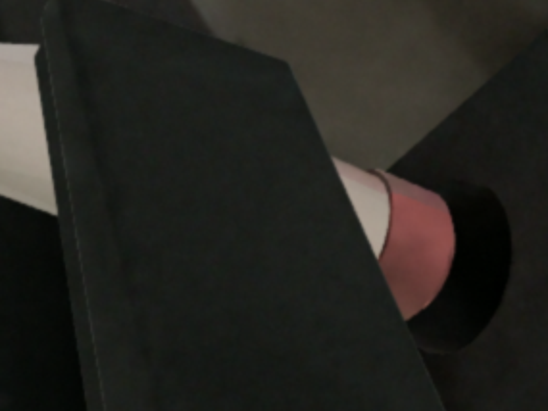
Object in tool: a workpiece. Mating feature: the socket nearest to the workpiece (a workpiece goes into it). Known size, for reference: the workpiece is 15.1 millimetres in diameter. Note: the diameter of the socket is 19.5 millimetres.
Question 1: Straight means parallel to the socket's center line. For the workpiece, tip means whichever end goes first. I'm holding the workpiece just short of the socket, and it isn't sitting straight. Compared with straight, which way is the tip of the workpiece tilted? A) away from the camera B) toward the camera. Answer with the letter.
B

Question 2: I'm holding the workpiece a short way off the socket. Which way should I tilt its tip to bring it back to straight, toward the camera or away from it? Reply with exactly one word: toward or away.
away

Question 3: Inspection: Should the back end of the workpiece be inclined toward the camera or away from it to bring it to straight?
The back end should be inclined 5° toward the camera.

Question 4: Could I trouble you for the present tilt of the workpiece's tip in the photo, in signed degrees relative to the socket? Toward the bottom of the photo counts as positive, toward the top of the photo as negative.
+6°

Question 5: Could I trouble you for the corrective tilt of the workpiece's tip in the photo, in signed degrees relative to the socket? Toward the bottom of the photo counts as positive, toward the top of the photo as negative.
-6°
